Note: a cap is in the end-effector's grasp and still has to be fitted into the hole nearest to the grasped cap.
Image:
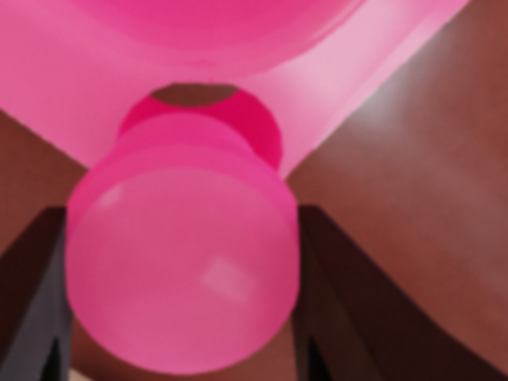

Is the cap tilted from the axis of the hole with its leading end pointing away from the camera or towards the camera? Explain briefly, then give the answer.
Leading end at (181, 187)
20 mm back along its center line: (182, 274)
If it were straight, that would be at (186, 292)
The difference has a component of 17.0 px towards the camera
At about 6.91 px/mm, that's 17.0 / 6.91 = 2.5 mm
Its tail end leans asin(2.5 / 20) = 7° that way, so its leading end points away from the camera
Final answer: away
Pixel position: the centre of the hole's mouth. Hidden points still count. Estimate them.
(198, 150)
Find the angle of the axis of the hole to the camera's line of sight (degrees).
34°
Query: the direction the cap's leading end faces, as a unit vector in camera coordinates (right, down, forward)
[0.01, -0.27, 0.96]
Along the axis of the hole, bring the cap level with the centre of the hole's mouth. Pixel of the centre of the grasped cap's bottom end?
(179, 151)
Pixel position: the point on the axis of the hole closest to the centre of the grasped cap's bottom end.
(201, 186)
